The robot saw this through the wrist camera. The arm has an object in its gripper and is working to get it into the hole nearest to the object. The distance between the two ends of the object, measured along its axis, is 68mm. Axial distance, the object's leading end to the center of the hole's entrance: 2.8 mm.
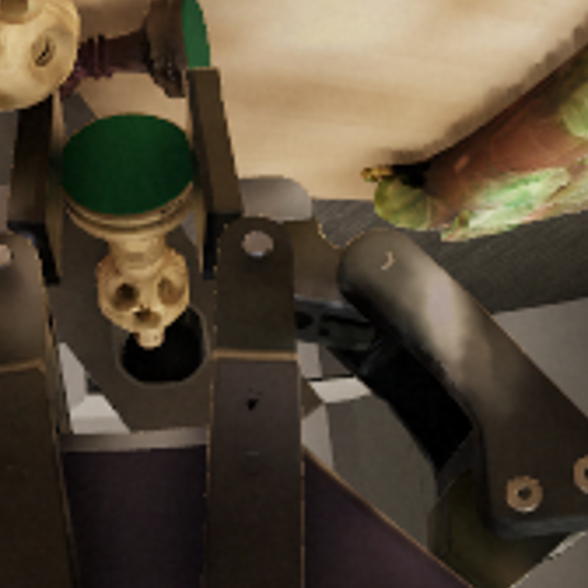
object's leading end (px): x=150, y=339
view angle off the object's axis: 31.4°
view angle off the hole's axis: 9.9°
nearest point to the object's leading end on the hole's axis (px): x=160, y=339
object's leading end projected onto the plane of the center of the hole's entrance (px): x=150, y=341

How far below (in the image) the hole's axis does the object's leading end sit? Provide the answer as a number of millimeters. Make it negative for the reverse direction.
0.1

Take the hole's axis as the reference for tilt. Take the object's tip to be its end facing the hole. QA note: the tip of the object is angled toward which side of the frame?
Right

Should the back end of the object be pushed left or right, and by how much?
Right, 2.8°

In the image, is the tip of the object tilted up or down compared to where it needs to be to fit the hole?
down

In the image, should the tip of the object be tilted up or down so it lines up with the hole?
up
